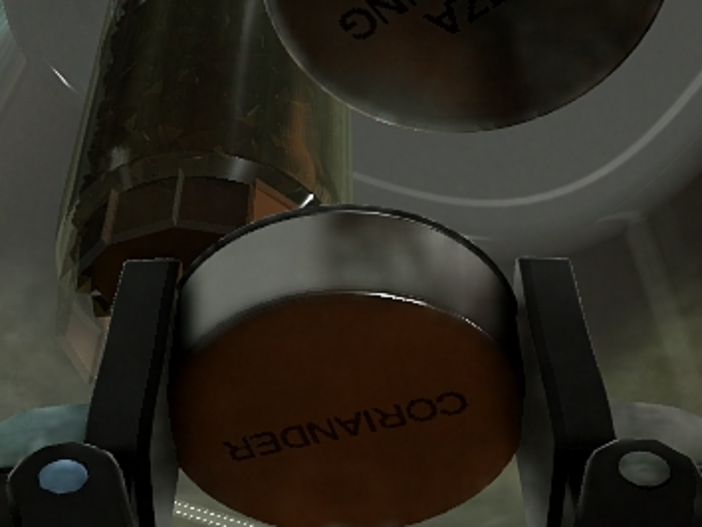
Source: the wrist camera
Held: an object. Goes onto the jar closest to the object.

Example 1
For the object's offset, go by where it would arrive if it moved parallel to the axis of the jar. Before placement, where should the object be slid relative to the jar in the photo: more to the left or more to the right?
It should be slid more to the left.
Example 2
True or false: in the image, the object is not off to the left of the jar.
True
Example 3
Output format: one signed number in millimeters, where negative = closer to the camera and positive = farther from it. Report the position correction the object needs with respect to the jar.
6.6
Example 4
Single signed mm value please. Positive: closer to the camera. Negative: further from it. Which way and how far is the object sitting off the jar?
6.6
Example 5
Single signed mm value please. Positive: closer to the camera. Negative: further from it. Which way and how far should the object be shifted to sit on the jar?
-6.6
